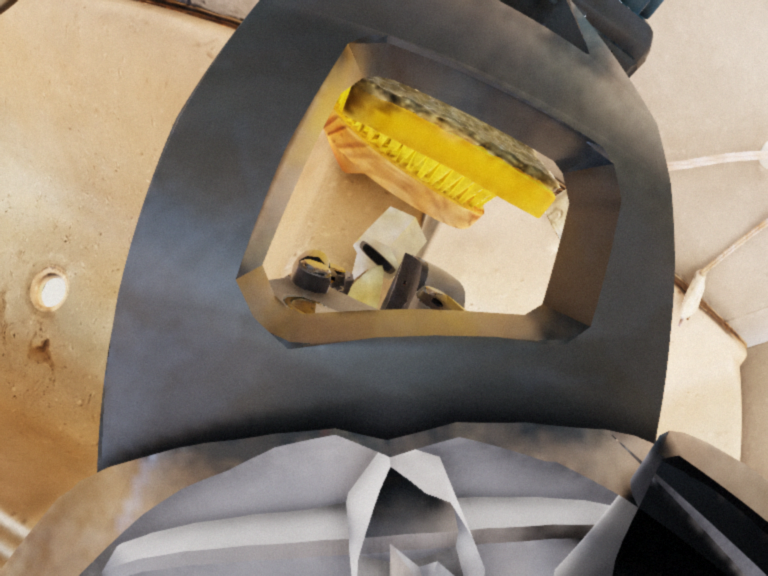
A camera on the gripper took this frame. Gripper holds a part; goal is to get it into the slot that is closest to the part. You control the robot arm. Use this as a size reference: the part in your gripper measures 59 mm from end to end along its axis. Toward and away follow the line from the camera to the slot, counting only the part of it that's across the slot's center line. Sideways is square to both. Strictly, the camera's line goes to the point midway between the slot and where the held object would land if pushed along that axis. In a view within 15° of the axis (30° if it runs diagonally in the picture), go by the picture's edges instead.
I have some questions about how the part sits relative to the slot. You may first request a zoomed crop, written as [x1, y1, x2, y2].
[330, 210, 430, 310]
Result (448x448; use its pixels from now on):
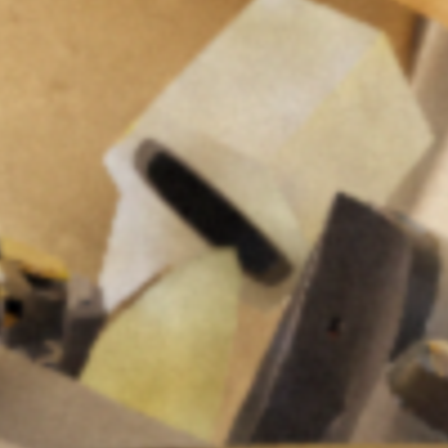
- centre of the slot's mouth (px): [210, 215]
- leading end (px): [230, 246]
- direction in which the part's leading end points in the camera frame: [0.46, -0.83, 0.32]
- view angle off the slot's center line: 58 degrees
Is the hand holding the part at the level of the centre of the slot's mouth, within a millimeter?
yes
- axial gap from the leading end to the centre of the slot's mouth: 0.4 mm
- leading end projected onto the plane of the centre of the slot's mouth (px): [232, 244]
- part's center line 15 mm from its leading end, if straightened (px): [149, 339]
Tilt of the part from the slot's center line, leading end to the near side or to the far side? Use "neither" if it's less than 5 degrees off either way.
near side
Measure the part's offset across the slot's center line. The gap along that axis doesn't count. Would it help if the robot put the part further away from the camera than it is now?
No
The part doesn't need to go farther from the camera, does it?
No, it doesn't.
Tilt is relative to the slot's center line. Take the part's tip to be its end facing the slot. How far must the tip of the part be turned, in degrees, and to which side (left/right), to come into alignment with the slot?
11 degrees, right
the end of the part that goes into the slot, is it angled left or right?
left
